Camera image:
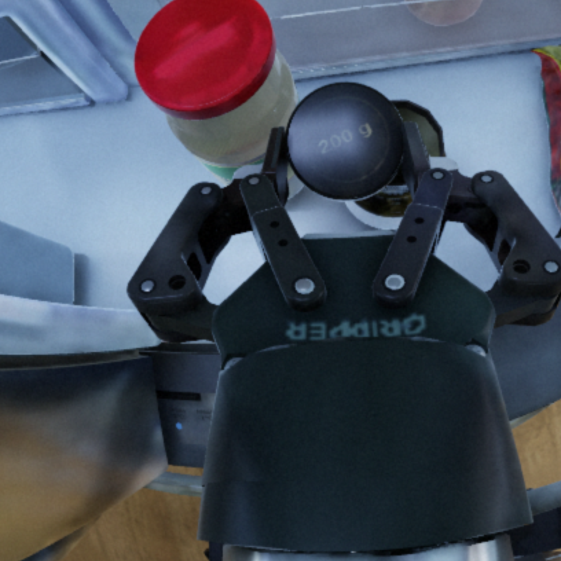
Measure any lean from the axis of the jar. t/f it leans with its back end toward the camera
true
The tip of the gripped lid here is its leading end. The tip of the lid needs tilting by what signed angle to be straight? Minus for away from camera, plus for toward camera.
+9.9°
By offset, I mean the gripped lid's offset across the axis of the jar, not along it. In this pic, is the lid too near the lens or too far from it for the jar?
Too near
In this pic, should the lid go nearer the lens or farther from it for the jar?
Farther
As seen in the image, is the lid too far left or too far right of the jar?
Too far left
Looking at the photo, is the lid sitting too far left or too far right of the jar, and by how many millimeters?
Too far left, 27 mm
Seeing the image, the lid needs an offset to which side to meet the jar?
The right
